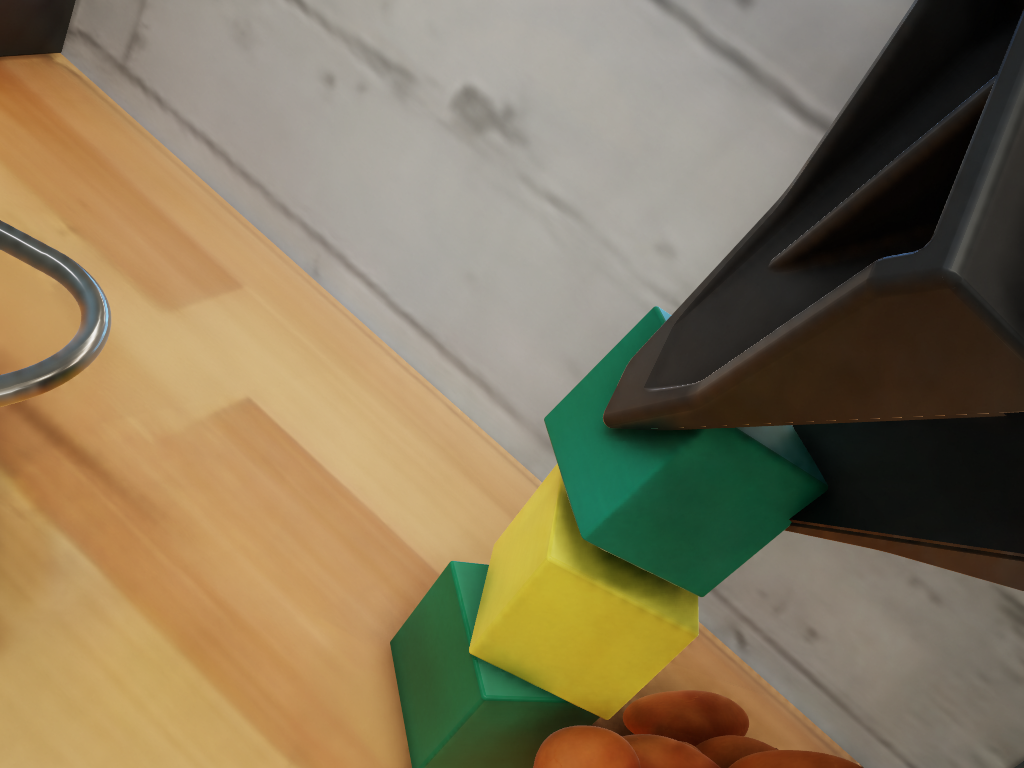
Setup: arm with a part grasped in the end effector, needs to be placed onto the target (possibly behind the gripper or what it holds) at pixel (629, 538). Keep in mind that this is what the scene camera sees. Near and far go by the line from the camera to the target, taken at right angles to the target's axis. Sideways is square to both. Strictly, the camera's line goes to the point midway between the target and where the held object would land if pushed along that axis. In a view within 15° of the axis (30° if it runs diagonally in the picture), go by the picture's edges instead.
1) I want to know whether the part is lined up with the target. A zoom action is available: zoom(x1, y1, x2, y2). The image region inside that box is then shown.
zoom(400, 330, 760, 690)
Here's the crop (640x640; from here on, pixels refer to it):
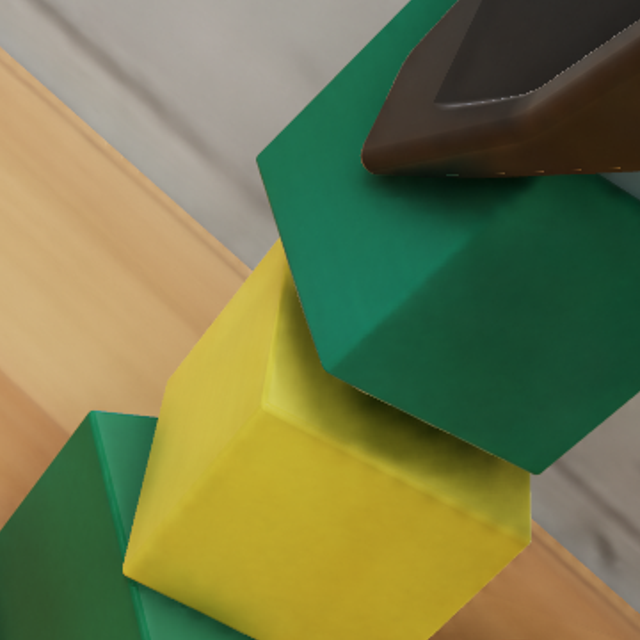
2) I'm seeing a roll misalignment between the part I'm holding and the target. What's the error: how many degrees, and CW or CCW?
18° CCW
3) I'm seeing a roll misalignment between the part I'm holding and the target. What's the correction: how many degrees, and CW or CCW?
18° CW
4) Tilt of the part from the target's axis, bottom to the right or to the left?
Left
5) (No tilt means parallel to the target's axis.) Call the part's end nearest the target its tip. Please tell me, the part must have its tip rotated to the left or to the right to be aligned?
To the right.
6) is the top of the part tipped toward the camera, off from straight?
no
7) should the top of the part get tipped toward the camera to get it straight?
yes
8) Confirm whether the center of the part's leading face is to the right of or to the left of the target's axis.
Left
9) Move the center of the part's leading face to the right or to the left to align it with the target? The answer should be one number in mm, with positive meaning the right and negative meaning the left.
4.8
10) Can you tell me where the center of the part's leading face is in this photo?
[391, 314]
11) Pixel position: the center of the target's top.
[408, 369]
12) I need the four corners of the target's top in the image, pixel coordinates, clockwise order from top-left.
[294, 212], [532, 340], [535, 545], [261, 404]
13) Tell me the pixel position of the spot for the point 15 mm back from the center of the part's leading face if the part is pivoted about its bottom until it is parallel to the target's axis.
[478, 213]
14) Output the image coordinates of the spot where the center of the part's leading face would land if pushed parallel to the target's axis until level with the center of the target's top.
[364, 345]
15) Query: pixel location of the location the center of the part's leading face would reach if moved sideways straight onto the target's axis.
[435, 339]
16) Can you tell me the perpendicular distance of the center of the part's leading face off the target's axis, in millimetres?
5.1
